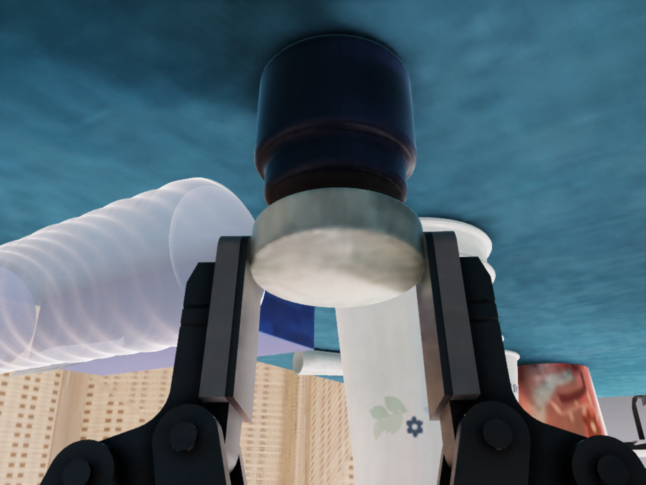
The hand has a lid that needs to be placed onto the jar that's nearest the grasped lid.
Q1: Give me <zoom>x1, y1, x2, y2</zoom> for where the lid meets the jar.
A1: <zoom>160, 110, 420, 370</zoom>
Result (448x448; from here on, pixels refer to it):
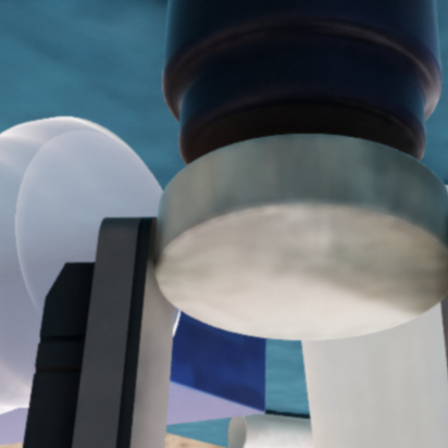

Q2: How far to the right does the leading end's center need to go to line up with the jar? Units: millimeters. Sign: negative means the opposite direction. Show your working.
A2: Leading end at (304, 215), jar at (301, 160)
Gap along the axis ≈ 8.3 mm
Pushed straight on, it lands at (304, 161)
Its miss has a component of 2.5 px to the right
Scale that way ≈ 7.11 px/mm
Offset = 2.5 / 7.11 = 0.4 mm
Final answer: -0.4

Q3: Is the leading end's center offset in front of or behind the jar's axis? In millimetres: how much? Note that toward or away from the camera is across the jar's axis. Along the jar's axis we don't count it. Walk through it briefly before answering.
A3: Leading end at (304, 215), jar at (301, 160)
Gap along the axis ≈ 8.3 mm
Pushed straight on, it lands at (304, 161)
Its miss has a component of 1.4 px away from the viewer
Scale that way ≈ 3.26 px/mm
Offset = 1.4 / 3.26 = 0.4 mm
Final answer: 0.4 mm behind

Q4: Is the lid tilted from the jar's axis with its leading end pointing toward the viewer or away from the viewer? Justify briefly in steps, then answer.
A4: If it were straight, the lid would be seen about 66° from end-on
It's seen about 60° from end-on
Its tail end leans 66 - 60 = 6° toward the viewer, so its leading end points away from the viewer
Final answer: Away

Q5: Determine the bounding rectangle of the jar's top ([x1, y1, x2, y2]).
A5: [179, 97, 424, 209]

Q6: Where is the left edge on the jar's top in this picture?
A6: (179, 161)

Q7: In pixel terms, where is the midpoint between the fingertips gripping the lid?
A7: (305, 280)

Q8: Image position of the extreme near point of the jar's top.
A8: (301, 96)

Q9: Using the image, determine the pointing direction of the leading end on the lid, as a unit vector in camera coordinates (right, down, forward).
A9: [0.00, -0.87, 0.50]

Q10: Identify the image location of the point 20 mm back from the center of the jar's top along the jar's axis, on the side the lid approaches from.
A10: (302, 295)

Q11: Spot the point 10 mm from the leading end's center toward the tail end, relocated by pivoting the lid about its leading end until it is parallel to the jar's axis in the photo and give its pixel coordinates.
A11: (305, 284)

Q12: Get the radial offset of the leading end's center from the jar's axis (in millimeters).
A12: 0.6
